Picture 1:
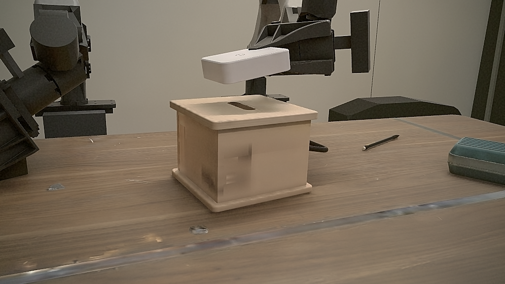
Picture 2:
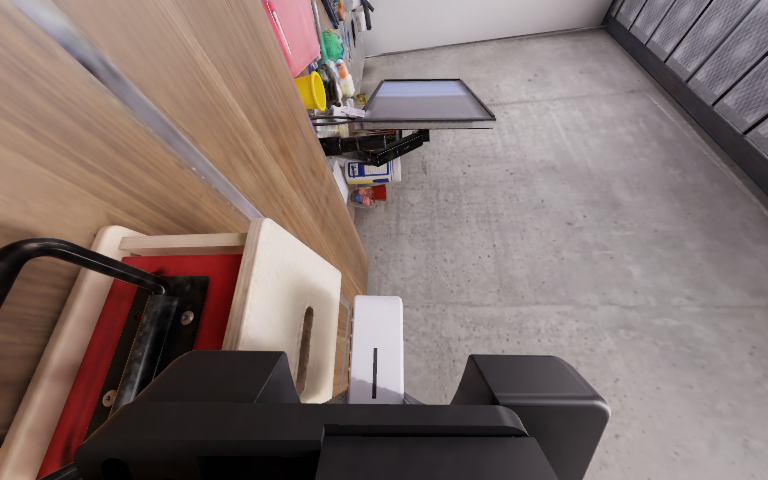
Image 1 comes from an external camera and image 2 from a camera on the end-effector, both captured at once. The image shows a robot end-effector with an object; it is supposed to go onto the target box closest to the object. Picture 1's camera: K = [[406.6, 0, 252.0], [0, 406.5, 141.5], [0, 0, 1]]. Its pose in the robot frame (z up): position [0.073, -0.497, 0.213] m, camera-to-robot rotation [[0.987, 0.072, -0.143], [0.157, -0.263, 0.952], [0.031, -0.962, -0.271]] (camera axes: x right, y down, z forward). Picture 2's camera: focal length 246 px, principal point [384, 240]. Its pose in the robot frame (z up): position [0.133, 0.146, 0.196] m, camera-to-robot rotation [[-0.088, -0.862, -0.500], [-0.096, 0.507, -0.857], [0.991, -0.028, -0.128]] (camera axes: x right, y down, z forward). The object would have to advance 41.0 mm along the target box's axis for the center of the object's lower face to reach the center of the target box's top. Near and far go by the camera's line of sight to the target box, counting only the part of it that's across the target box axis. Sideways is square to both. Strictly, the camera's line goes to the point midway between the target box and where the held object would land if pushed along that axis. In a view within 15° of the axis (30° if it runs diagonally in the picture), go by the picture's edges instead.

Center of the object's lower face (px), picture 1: [246, 74]
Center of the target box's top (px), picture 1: [240, 105]
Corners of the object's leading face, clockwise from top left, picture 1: [201, 78], [263, 64], [293, 70], [226, 86]
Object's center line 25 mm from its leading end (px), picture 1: [244, 55]
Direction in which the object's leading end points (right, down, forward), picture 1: [0.12, 0.93, 0.35]
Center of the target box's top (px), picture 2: [305, 347]
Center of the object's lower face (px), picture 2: [354, 361]
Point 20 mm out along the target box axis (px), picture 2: [331, 348]
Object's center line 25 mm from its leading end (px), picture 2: [391, 361]
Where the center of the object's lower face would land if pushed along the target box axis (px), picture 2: [297, 359]
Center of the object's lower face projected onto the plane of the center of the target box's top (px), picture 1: [245, 104]
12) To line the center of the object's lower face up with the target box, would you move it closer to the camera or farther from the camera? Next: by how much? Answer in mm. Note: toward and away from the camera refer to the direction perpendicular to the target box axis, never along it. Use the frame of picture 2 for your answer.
Farther, 11.0 mm
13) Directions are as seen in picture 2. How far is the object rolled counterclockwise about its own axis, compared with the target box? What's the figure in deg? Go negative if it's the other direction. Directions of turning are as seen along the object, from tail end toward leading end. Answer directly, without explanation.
-1
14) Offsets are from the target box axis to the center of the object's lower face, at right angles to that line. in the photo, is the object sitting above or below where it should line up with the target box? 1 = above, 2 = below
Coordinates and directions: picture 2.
2
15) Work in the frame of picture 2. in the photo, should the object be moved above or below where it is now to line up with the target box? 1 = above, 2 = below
1
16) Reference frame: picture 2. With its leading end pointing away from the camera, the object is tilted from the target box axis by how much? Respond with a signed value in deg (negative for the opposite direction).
-10
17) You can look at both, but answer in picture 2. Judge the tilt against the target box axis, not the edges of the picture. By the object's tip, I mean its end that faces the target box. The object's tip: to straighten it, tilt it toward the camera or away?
Away, by 10°.
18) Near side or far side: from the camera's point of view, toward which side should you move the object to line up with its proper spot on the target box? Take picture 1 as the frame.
Near side
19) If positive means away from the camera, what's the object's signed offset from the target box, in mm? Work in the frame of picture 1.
+11.5 mm
